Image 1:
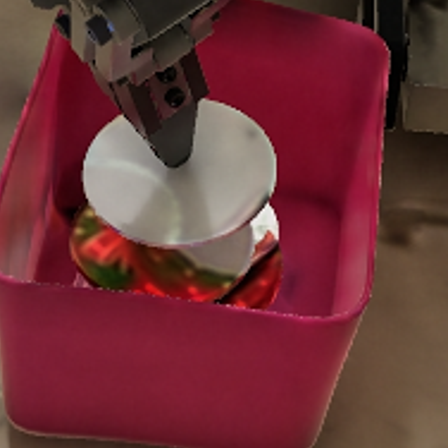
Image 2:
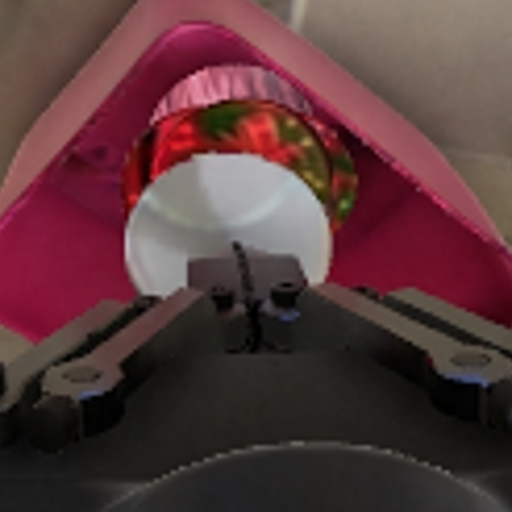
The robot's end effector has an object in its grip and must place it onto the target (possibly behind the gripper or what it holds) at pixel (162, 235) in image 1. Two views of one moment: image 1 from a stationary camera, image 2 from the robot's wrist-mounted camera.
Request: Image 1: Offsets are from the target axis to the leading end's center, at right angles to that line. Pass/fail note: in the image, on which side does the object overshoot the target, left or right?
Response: Right
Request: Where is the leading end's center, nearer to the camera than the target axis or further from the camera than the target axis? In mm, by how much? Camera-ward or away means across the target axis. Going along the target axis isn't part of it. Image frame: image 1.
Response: nearer, 5.7 mm
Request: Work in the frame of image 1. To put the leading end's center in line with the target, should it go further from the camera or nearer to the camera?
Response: further
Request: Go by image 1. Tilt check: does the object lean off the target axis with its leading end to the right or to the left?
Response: right
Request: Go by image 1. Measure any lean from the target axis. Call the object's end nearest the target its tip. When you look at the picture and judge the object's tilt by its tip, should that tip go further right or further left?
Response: The tip should go further left.
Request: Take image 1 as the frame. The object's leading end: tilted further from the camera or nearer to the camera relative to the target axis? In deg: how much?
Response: further, 6°
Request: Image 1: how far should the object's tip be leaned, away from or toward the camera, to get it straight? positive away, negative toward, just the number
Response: -6°
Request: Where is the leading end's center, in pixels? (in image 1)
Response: (180, 173)
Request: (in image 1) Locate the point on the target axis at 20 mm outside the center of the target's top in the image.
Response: (165, 184)
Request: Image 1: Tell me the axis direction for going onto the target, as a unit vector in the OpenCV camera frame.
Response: [-0.10, 0.75, 0.66]
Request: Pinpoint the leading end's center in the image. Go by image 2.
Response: (227, 246)
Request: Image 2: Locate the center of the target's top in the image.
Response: (242, 184)
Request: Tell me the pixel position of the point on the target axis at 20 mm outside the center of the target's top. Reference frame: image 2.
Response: (249, 223)
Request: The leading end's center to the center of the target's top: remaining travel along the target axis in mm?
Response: 30.0 mm
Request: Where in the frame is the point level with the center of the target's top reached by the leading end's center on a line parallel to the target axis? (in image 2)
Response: (218, 184)
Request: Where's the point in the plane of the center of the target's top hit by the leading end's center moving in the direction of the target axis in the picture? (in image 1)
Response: (175, 250)
